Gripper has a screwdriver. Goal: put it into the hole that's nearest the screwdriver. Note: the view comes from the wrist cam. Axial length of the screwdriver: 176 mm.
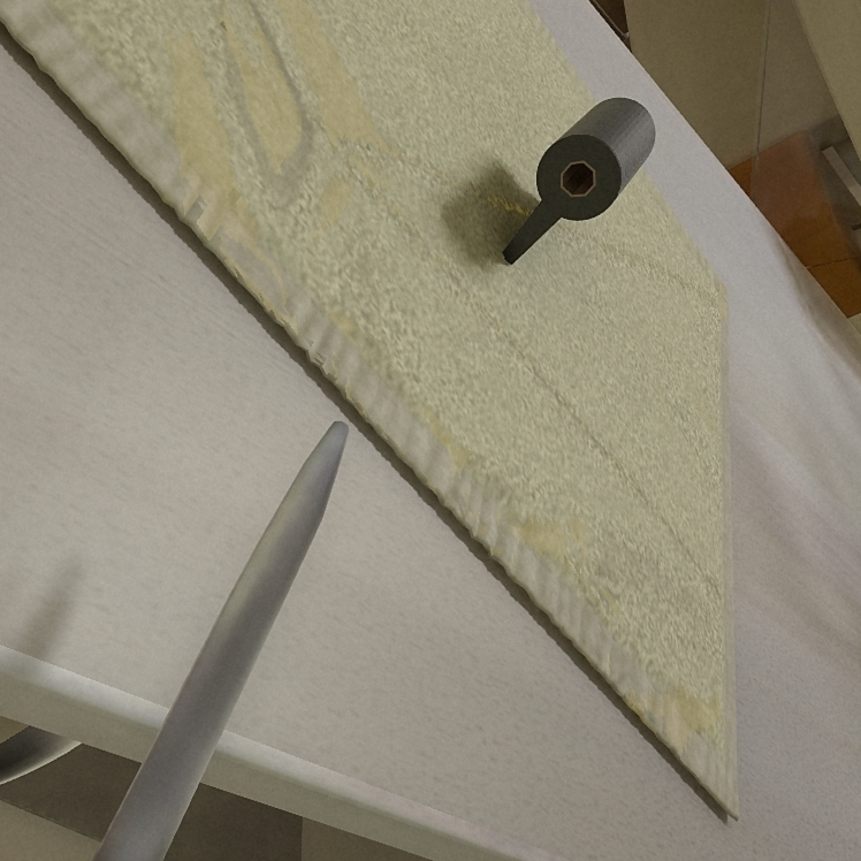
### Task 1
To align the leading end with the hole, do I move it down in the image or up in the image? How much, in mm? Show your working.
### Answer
Leading end at x=341, y=426, hole at x=577, y=178
Gap along the axis ≈ 155.4 mm
Pushed straight in, it lands at x=585, y=165
Its miss has a component of 14.1 px up in the image
Scale that way ≈ 4.12 px/mm
Offset = 14.1 / 4.12 = 3.4 mm
So: Down, 3.4 mm
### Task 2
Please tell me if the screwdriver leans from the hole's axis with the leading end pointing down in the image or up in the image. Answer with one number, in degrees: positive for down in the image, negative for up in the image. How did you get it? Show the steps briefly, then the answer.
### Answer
Leading end at x=341, y=426
50 mm back along its center line: x=198, y=704
If it were straight, that would be at x=155, y=625
The difference has a component of 75.3 px down in the image
At about 7.22 px/mm, that's 75.3 / 7.22 = 10.4 mm
Its tail end leans asin(10.4 / 50) = 12° that way, so its leading end points up in the image
So: -12
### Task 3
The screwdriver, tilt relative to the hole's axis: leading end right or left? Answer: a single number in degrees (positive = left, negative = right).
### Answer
5
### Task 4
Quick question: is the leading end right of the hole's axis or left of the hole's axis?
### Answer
Right
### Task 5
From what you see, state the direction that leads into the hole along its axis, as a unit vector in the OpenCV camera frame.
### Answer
[0.43, -0.49, 0.76]
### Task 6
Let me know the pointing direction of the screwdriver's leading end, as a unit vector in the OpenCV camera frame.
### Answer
[0.35, -0.67, 0.66]
